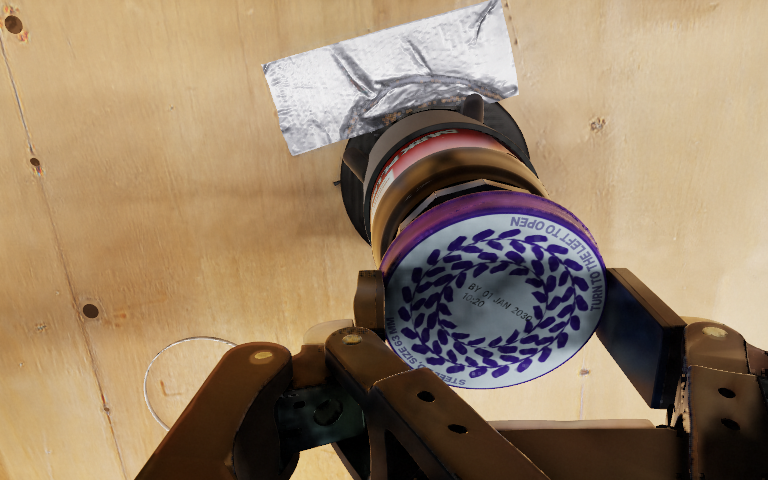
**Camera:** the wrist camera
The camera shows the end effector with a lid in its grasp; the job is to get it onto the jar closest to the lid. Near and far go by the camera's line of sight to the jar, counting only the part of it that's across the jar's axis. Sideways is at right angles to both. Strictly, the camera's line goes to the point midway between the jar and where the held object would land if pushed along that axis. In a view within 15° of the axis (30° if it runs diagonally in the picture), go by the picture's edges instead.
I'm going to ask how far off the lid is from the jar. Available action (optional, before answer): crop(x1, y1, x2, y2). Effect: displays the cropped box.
crop(290, 80, 690, 480)
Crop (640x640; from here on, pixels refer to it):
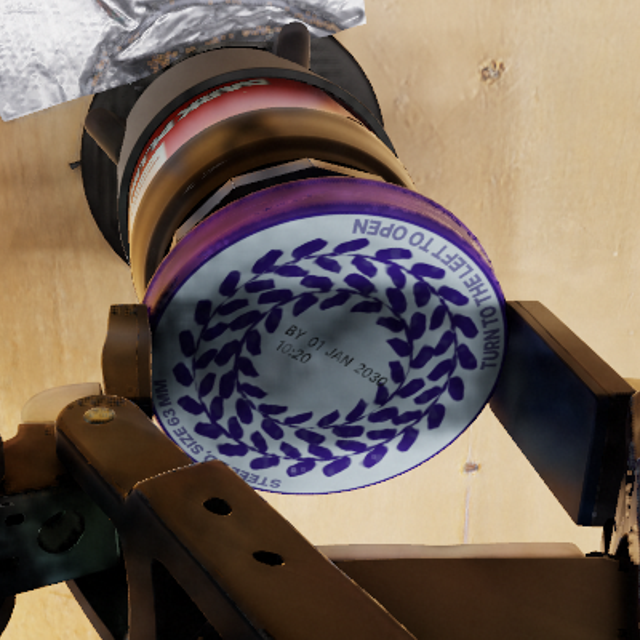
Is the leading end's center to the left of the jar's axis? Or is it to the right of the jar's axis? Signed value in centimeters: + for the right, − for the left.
-0.01
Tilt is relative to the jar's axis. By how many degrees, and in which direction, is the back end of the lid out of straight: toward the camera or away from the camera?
11.7°, away from the camera
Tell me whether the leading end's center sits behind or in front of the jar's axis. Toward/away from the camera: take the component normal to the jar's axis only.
In front
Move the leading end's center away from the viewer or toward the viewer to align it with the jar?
Away
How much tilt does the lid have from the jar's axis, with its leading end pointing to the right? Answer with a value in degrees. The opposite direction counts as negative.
5.1
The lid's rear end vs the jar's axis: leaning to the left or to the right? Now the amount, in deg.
Left, 5.1 deg
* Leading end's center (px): (315, 335)
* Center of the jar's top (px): (305, 312)
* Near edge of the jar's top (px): (246, 182)
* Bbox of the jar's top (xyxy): [158, 168, 453, 440]
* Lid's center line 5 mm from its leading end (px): (320, 352)
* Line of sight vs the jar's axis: 25.1 deg
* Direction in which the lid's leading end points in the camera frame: [-0.02, -0.53, 0.85]
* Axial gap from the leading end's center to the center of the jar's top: 1.64 cm
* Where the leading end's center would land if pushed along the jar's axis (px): (300, 302)
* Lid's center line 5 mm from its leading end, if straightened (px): (321, 347)
